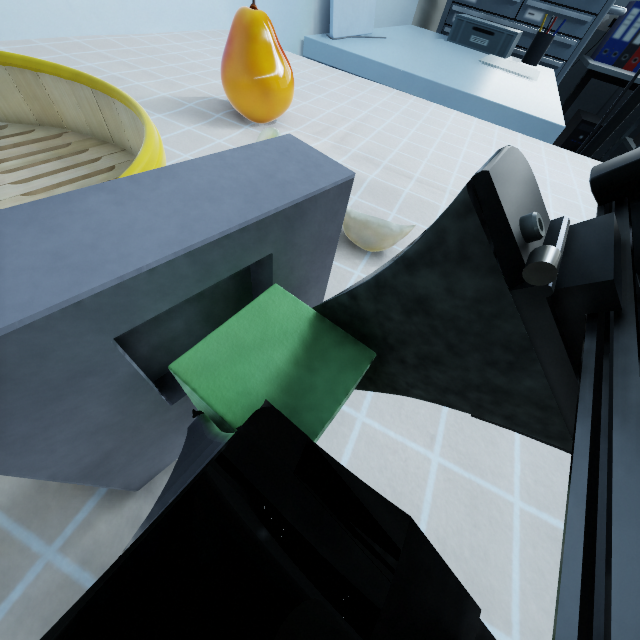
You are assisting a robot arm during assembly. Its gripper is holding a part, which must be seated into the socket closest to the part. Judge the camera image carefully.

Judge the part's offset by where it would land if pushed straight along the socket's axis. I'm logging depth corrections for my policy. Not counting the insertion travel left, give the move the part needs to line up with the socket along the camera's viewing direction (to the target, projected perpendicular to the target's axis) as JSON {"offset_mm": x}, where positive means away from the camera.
{"offset_mm": -7.1}
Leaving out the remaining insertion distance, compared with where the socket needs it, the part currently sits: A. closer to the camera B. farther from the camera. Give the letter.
B
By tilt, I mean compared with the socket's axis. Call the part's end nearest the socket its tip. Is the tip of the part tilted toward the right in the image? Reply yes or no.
no
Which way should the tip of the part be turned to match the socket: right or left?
Right
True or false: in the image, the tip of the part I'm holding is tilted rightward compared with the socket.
False
